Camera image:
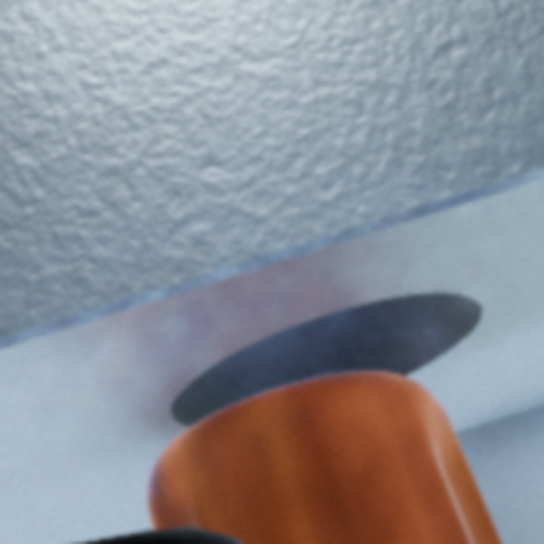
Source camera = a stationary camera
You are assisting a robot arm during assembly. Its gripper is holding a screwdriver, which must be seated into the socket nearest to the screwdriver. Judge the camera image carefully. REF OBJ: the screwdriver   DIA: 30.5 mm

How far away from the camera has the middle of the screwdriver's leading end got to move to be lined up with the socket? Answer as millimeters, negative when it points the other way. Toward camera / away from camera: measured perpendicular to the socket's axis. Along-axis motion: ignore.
-1.9
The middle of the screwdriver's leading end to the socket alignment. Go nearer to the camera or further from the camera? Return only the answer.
Nearer
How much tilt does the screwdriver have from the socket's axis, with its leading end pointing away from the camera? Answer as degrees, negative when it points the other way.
1
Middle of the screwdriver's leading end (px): (280, 419)
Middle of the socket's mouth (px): (326, 366)
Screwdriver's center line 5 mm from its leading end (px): (297, 468)
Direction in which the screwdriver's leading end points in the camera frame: [-0.26, -0.82, 0.52]
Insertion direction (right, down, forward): [-0.26, -0.82, 0.51]
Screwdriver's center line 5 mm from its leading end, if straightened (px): (297, 468)
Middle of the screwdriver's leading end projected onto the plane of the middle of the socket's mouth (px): (270, 391)
